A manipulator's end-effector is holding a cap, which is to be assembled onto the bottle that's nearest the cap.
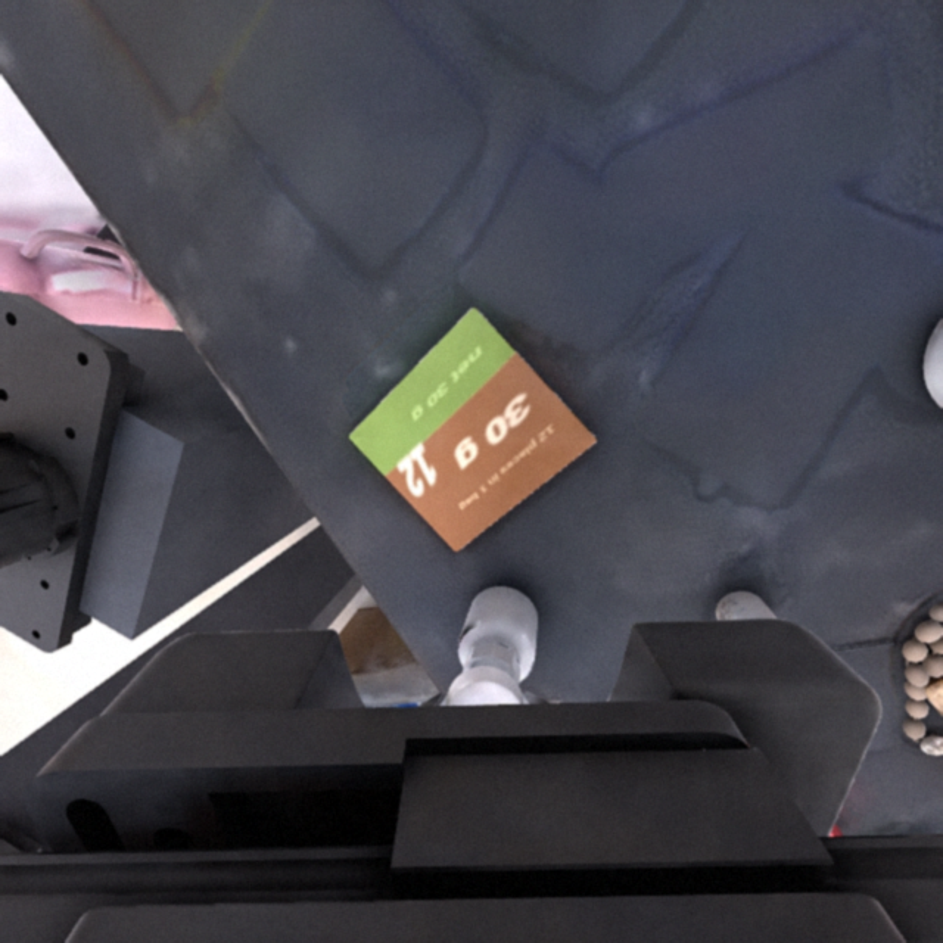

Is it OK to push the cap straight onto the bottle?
No. Swing the cap's rear end 7° to the left and 14° further from the camera, pivoting on its leading end. Then slide it straight on.
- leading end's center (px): (484, 701)
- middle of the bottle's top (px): (490, 679)
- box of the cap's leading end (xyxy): [447, 664, 522, 738]
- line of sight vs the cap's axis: 31°
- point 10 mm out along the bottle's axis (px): (486, 699)
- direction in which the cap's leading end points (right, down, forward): [0.02, -0.04, 1.00]
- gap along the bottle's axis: 11.6 mm
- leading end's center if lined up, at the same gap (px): (485, 702)
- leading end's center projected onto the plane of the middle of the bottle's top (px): (489, 677)
